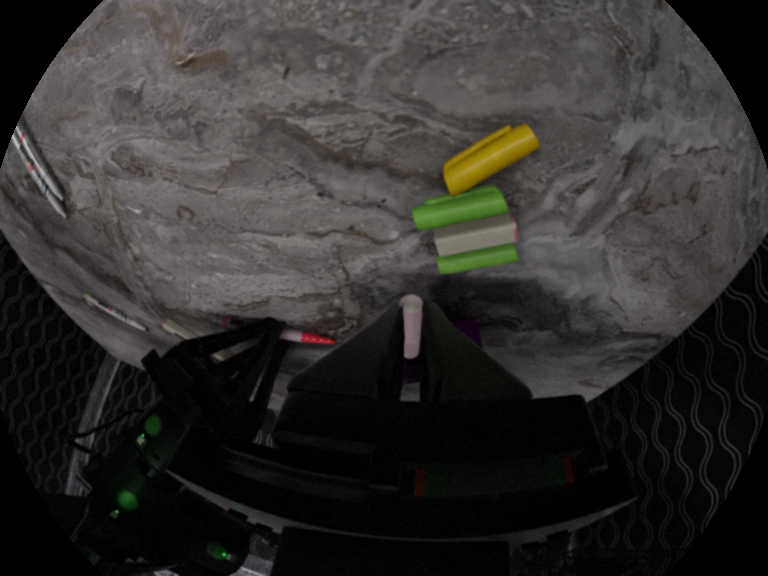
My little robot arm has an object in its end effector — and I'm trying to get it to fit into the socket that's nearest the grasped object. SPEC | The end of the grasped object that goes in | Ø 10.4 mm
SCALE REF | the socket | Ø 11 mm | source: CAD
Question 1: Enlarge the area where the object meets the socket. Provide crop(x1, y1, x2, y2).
crop(350, 310, 450, 410)
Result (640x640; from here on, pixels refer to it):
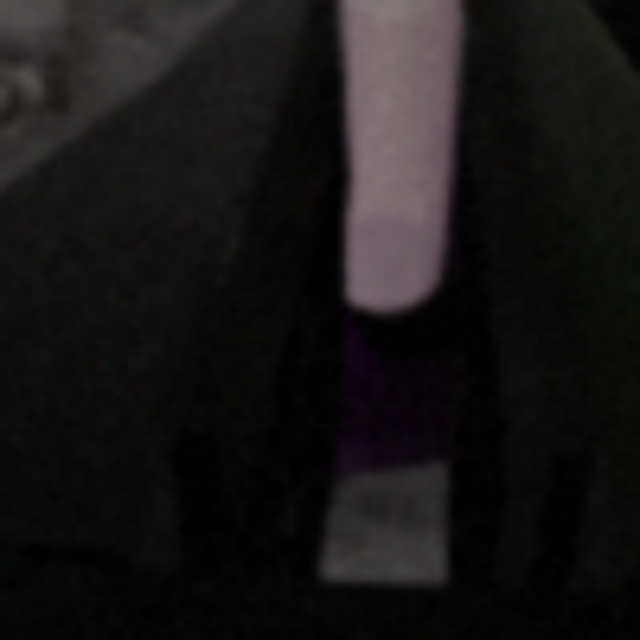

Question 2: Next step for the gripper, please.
Tilt the object's back end 18 deg down in the image, pivoting on its leading end. Move the object 2.4 mm right and 2.3 mm down in the image. Then push it straight in.
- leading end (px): [383, 259]
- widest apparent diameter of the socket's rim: 122 px
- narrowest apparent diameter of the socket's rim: 118 px
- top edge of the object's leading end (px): [381, 209]
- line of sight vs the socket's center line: 11 deg
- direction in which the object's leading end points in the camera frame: [0.06, 0.68, 0.73]

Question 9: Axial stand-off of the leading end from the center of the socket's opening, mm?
Can't tell exactly from nearly end-on: roughly 0 to 18 mm. A side view would help.
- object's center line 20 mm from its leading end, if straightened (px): [387, 202]
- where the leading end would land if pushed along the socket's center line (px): [382, 279]
